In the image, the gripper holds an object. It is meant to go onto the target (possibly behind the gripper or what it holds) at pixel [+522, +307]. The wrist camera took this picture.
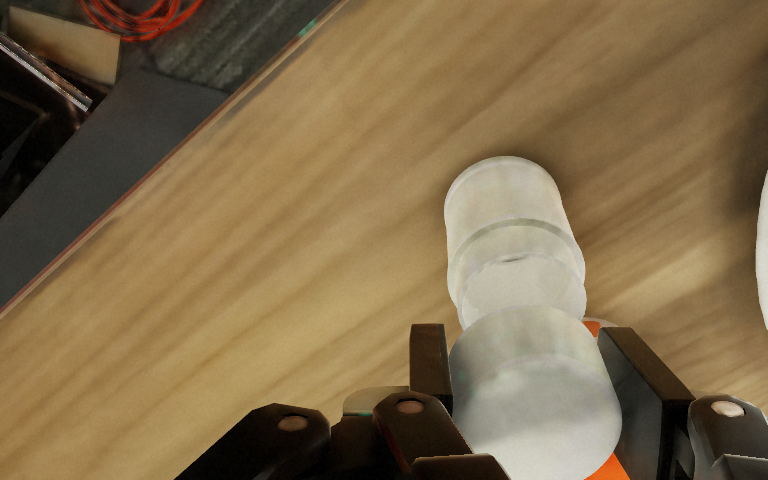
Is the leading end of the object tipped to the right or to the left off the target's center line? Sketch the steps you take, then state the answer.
Leading end at (522, 369)
20 mm back along its center line: (539, 434)
If it were straight, that would be at (536, 439)
The difference has a component of 3.9 px to the right
At about 5.33 px/mm, that's 3.9 / 5.33 = 0.7 mm
Its tail end leans asin(0.7 / 20) = 2° that way, so its leading end points to the left
=> Left
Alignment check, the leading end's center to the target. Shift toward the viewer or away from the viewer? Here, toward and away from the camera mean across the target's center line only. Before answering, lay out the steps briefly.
Leading end at (522, 369), target at (522, 307)
Gap along the axis ≈ 18.1 mm
Pushed straight on, it lands at (512, 317)
Its miss has a component of 8.0 px away from the viewer
Scale that way ≈ 3.45 px/mm
Offset = 8.0 / 3.45 = 2.3 mm
=> Toward
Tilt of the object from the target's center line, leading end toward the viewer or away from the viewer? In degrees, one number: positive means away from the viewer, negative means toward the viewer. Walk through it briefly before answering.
If it were straight, the object would be seen about 42° from end-on
It's seen about 38° from end-on
Its tail end leans 42 - 38 = 4° toward the viewer, so its leading end points away from the viewer
=> +4
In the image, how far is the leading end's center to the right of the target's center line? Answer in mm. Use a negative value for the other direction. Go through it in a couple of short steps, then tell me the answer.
Leading end at (522, 369), target at (522, 307)
Gap along the axis ≈ 18.1 mm
Pushed straight on, it lands at (512, 317)
Its miss has a component of 11.4 px to the left
Scale that way ≈ 4.38 px/mm
Offset = 11.4 / 4.38 = 2.6 mm
=> -2.6
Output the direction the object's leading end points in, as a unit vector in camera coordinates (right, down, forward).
[0.00, -0.46, 0.89]
